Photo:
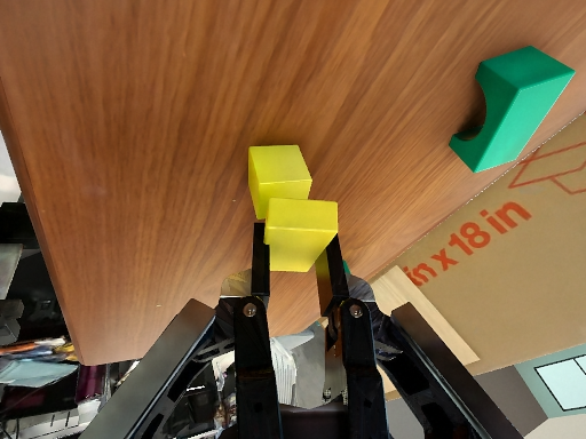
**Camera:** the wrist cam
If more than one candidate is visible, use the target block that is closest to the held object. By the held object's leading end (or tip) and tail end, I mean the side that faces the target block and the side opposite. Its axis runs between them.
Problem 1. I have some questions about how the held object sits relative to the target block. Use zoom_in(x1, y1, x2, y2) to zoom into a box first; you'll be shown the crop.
zoom_in(230, 140, 390, 300)
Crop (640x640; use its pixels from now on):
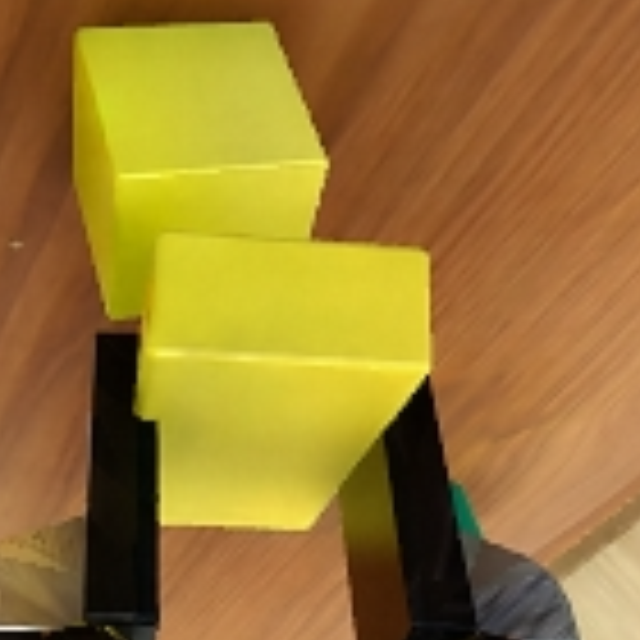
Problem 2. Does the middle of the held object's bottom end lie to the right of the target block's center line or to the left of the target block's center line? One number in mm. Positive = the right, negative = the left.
0.2
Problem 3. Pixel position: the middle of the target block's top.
[215, 247]
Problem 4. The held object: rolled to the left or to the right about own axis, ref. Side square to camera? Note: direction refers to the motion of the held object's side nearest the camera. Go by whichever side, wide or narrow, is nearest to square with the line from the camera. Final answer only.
right
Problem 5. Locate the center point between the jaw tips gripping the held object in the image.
[249, 384]
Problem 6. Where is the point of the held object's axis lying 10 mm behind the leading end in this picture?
[250, 426]
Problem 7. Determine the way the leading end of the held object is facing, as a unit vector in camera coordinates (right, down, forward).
[-0.01, -0.90, 0.43]
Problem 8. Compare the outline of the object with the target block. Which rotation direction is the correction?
Clockwise
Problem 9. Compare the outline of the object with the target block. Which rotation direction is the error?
Counterclockwise
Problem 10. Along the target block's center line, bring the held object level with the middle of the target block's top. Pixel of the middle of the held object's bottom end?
[216, 246]
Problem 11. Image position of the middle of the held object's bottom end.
[250, 352]
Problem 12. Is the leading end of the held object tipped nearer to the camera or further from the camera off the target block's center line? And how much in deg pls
7° nearer
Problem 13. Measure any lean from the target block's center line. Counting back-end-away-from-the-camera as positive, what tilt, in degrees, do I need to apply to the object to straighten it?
-7 degrees
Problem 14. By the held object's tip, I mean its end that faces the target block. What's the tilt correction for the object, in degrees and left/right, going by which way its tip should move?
16° left
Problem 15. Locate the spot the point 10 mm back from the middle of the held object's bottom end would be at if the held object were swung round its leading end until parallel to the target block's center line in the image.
[271, 417]
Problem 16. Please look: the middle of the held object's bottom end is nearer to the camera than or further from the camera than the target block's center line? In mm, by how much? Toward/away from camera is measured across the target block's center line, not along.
0.0 mm
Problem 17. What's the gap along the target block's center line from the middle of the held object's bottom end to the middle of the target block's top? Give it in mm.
17.9 mm
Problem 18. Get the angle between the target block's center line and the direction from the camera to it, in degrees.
52
